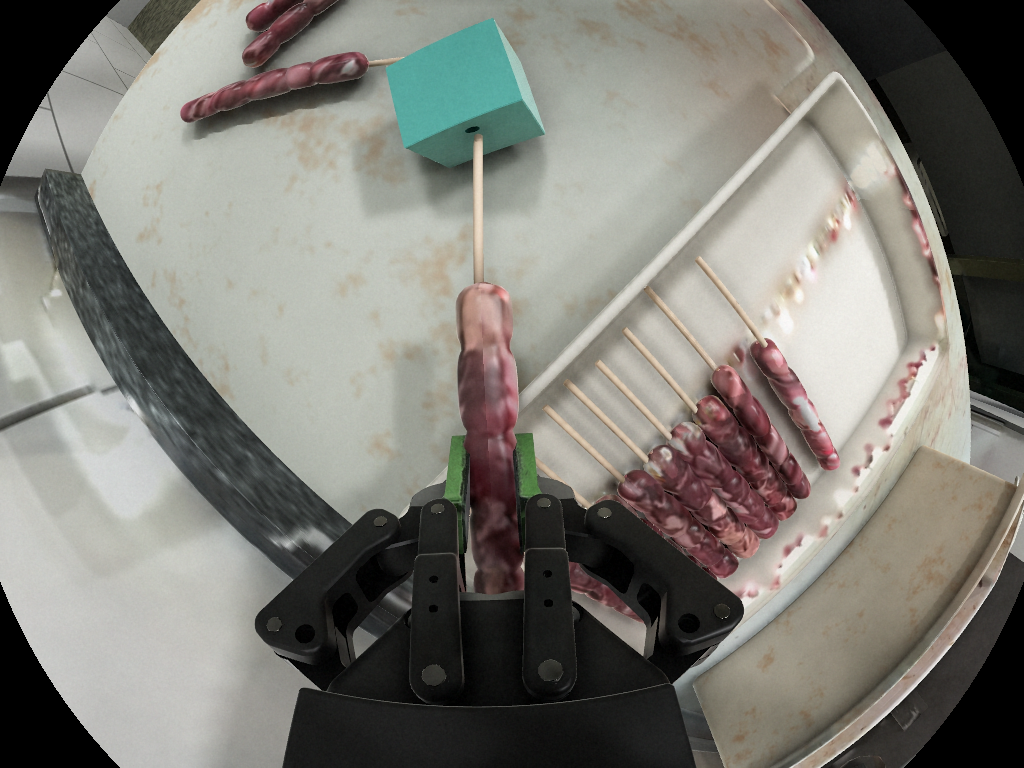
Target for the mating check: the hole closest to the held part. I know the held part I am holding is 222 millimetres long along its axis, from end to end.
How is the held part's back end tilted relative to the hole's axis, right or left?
Left
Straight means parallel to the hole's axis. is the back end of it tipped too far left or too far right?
left
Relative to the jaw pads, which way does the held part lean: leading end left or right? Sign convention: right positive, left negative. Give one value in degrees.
0
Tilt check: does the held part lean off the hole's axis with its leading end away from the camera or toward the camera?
Away
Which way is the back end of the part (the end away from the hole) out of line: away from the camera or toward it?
Toward it
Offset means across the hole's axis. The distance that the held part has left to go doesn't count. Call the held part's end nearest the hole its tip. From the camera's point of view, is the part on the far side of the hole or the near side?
The far side
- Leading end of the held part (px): [478, 135]
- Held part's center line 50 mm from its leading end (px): [480, 231]
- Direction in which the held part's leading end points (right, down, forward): [-0.05, -1.00, -0.04]
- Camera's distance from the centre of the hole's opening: 18.5 cm
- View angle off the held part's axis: 54 degrees
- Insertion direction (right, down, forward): [-0.26, -0.94, -0.24]
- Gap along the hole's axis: 2.9 mm
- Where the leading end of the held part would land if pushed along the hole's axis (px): [476, 130]
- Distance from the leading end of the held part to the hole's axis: 2.8 mm
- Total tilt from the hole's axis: 17 degrees
